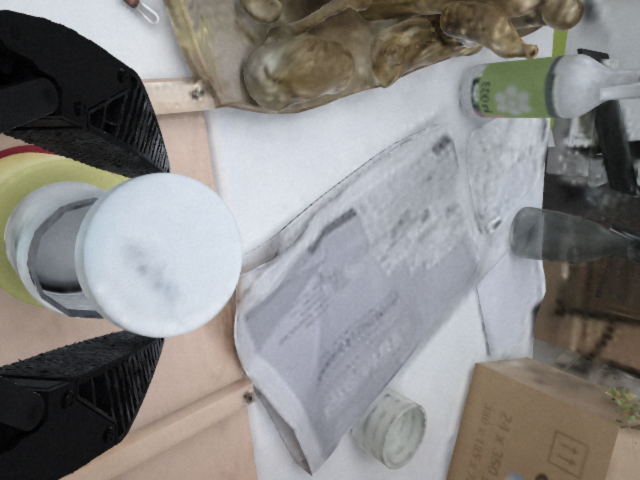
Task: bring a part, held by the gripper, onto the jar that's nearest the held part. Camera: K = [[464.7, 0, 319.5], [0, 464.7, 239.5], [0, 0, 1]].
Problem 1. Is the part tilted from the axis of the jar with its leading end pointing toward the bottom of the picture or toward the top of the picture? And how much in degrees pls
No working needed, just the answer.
Down, 12°

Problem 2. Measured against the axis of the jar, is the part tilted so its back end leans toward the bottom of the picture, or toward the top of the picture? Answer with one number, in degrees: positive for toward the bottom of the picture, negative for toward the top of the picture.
-12

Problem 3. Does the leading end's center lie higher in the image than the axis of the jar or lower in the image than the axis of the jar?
Higher

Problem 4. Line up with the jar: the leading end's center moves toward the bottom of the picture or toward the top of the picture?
Down

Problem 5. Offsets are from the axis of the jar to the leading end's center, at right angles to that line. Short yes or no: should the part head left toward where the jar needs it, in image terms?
Yes

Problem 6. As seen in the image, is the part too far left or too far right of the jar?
Too far right
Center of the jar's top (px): [101, 260]
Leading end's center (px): [161, 254]
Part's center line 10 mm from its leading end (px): [172, 254]
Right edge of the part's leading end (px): [229, 241]
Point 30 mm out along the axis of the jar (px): [123, 278]
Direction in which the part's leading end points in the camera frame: [-0.67, 0.01, 0.74]
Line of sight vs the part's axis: 23°
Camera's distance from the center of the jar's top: 22.2 cm
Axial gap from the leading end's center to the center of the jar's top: 41.4 mm
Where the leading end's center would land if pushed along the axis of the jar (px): [124, 234]
